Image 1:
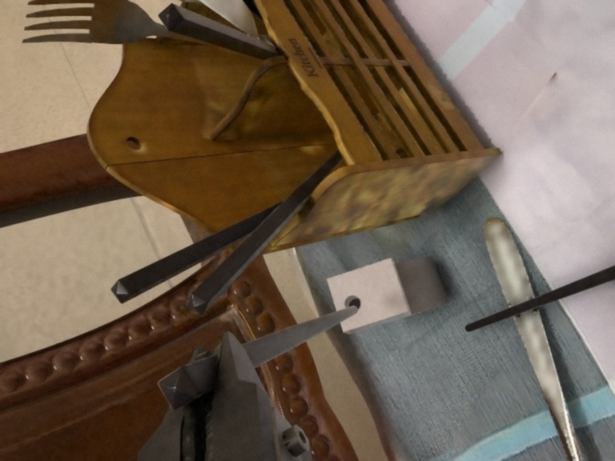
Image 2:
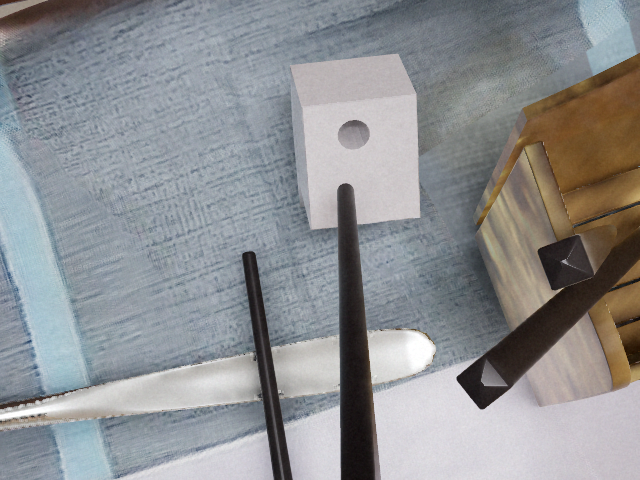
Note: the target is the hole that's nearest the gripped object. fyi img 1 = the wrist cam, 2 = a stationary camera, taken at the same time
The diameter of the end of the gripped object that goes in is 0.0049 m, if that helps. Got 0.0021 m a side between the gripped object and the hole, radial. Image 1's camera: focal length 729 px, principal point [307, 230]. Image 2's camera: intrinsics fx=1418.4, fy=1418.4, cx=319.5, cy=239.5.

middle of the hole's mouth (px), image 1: [352, 303]
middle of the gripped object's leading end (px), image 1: [354, 309]
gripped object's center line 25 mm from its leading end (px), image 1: [346, 313]
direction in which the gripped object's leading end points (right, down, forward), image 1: [0.21, 0.04, 0.98]
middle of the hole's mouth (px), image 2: [353, 134]
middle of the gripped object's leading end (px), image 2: [345, 189]
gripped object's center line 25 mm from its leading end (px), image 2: [347, 229]
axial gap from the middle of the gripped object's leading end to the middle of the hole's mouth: 27.7 mm
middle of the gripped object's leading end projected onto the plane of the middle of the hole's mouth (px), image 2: [331, 144]
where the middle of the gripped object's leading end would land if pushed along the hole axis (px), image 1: [359, 312]
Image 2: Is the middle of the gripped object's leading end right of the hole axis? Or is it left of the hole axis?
left
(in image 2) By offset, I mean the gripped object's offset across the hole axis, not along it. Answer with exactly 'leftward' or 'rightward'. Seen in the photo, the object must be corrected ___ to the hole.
rightward
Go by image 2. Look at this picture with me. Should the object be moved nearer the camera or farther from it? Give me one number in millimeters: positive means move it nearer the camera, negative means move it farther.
+0.7 mm
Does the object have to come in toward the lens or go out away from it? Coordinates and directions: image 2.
in
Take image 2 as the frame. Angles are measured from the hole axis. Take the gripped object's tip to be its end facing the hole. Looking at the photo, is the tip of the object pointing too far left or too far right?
It's pointing too far right.
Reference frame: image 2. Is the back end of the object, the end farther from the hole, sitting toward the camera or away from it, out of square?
Toward the camera
